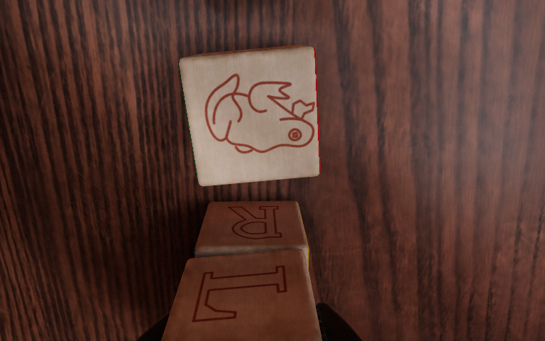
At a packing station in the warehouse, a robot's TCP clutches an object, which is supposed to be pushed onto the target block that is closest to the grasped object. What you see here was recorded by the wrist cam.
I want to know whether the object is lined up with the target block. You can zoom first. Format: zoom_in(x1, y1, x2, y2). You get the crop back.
zoom_in(150, 131, 360, 341)
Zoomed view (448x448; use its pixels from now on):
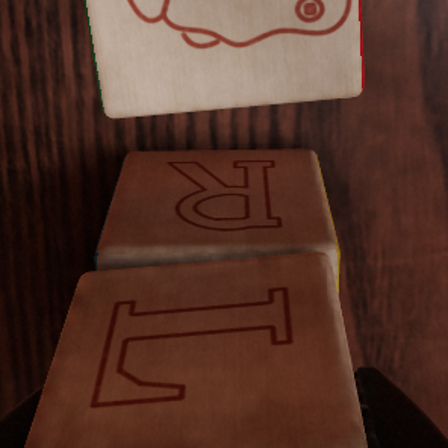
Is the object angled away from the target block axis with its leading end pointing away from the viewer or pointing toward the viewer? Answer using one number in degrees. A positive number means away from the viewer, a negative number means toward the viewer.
-2
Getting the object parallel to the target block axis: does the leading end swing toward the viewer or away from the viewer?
Away
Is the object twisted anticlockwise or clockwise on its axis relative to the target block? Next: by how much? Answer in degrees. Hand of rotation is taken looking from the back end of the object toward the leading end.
Anticlockwise, 5°
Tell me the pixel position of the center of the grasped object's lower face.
(217,357)
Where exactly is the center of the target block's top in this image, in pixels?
(219,354)
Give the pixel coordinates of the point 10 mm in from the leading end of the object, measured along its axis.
(215,418)
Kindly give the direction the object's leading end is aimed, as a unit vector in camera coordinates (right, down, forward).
[-0.03, -0.36, 0.93]
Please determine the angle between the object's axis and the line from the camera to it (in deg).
41°
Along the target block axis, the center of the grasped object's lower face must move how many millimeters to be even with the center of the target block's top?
0.4 mm
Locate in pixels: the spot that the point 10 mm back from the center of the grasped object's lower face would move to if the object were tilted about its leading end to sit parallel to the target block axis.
(215,416)
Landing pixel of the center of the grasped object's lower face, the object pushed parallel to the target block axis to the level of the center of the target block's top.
(217,354)
